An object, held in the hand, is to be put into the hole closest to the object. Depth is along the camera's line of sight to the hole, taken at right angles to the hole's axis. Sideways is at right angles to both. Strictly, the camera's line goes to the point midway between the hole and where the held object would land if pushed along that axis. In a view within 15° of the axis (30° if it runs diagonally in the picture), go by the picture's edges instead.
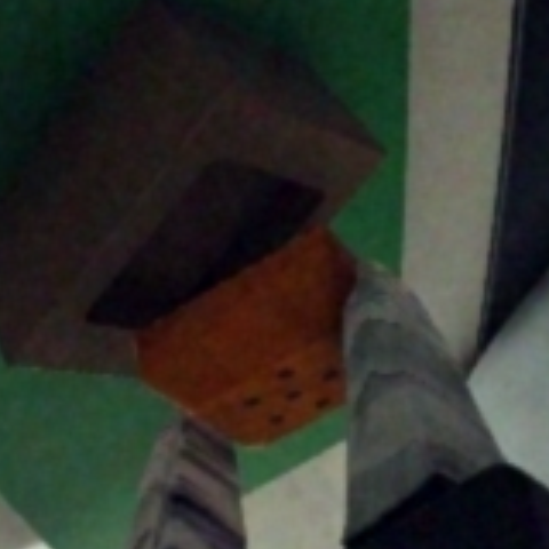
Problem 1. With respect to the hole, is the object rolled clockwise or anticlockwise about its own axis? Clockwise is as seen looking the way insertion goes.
clockwise
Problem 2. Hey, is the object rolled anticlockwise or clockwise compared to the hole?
clockwise
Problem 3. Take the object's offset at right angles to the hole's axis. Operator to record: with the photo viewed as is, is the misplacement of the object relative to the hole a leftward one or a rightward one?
Rightward
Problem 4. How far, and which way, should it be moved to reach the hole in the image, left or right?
3.3 mm left
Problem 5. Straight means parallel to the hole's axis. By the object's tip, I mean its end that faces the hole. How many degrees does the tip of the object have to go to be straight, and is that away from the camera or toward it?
8°, toward the camera
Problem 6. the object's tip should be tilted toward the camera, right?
yes
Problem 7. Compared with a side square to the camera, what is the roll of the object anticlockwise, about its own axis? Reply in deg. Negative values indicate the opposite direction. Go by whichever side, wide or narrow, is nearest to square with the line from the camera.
19
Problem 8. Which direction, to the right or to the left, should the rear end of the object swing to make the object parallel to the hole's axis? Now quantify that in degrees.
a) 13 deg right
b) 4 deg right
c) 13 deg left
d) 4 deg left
a
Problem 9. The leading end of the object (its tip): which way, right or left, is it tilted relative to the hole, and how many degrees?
Right, 13°
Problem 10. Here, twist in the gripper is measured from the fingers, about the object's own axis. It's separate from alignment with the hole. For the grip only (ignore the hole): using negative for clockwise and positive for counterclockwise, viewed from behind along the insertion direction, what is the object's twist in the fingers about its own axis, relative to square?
-15°
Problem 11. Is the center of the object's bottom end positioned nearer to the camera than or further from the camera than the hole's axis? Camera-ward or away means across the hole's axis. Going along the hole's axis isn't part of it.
further
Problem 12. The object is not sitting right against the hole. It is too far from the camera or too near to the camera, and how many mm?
Too far from the camera, by 6.5 mm.
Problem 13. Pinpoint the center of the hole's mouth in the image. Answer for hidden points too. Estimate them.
(208, 257)
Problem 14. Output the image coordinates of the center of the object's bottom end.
(268, 317)
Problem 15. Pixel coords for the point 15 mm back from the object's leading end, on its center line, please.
(288, 378)
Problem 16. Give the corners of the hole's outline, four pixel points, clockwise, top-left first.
(214, 154), (330, 193), (203, 338), (78, 322)
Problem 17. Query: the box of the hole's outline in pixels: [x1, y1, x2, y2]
[78, 154, 330, 338]
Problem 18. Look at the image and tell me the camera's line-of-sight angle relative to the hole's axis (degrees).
57 deg
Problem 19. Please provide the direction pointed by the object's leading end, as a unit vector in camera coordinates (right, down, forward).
[-0.19, -0.61, 0.77]
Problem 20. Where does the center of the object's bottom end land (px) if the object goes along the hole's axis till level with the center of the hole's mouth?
(231, 262)
